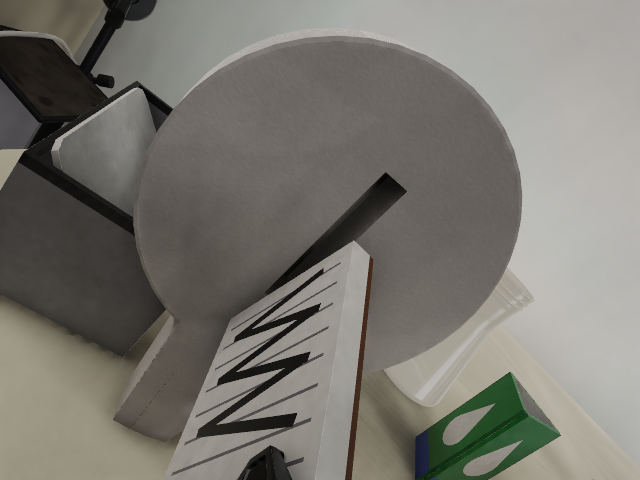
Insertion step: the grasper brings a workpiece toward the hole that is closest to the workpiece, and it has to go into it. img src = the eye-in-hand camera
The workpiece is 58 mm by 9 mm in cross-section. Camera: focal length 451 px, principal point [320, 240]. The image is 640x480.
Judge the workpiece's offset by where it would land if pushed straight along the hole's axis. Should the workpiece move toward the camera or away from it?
toward
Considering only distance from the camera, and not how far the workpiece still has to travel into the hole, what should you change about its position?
Move it closer to the camera
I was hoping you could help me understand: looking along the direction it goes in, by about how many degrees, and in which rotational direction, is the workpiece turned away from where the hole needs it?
5° clockwise
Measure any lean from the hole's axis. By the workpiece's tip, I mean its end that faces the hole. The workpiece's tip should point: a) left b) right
a
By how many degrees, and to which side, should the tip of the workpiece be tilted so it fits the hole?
13° to the left
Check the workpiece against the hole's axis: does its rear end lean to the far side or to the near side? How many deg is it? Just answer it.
Far side, 6°
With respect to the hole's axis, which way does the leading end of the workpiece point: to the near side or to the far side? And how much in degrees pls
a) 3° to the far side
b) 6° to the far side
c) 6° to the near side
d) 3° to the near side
c
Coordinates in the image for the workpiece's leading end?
[295, 291]
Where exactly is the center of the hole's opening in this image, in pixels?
[331, 244]
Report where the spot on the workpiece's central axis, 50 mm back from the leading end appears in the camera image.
[254, 437]
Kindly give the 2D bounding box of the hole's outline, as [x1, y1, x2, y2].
[264, 171, 407, 306]
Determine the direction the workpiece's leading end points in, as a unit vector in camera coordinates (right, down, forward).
[0.16, -0.60, 0.78]
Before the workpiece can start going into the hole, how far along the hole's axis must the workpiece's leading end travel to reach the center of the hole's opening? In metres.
0.0092 m
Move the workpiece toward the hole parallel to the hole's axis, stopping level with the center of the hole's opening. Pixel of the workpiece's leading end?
[295, 275]
